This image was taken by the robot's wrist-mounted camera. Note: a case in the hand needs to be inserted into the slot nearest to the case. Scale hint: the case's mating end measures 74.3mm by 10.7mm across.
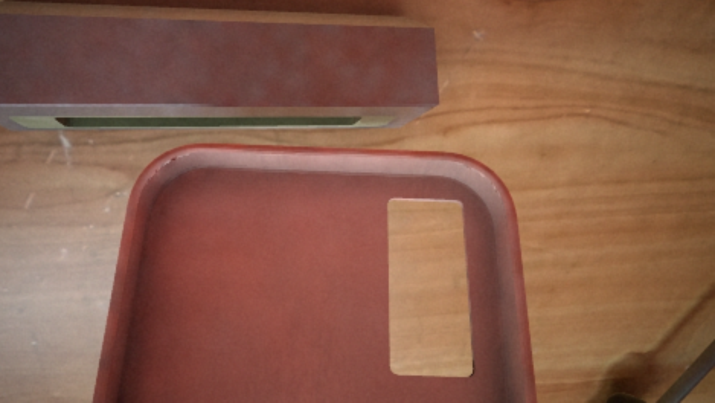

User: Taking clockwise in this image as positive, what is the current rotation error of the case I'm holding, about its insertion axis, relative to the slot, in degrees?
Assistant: -10°
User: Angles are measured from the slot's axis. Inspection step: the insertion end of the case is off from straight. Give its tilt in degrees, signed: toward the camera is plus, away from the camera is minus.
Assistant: -16°
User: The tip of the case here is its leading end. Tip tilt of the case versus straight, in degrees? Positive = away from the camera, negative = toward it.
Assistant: +16°
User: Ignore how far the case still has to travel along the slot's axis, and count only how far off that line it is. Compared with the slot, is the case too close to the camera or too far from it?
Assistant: Too close
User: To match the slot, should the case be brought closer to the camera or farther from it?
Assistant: Farther
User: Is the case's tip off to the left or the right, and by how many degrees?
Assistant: The right, 6°
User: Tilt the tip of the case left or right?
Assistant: Left
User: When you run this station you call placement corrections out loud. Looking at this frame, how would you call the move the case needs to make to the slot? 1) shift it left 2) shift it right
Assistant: 1
